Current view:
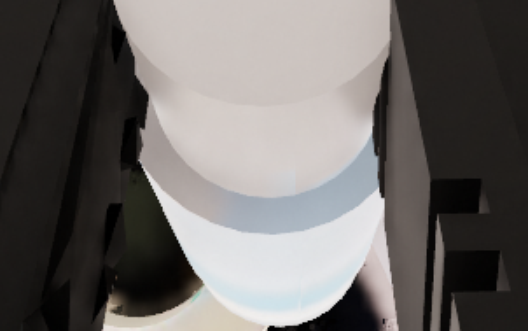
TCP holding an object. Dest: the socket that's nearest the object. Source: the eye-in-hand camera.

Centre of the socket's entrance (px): (134, 225)

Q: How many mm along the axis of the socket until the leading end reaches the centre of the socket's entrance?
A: Can't tell exactly from nearly end-on: probably 21 to 39 mm. A side view would help.
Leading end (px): (276, 235)
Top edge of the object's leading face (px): (276, 148)

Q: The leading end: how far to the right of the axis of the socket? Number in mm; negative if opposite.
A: 19

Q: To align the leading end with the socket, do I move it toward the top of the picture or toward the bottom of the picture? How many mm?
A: 1 mm up
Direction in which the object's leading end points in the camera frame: [0.01, 0.43, 0.90]
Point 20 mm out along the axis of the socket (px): (123, 229)
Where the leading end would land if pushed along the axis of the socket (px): (267, 229)

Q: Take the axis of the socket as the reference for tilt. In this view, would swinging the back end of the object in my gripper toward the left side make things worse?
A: Yes

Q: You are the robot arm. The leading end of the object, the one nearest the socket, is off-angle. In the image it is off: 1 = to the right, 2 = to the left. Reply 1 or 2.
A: 1

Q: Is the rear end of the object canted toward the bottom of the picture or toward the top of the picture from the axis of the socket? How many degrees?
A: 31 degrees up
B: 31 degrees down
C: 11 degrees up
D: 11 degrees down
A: C

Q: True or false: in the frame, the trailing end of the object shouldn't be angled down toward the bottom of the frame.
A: False
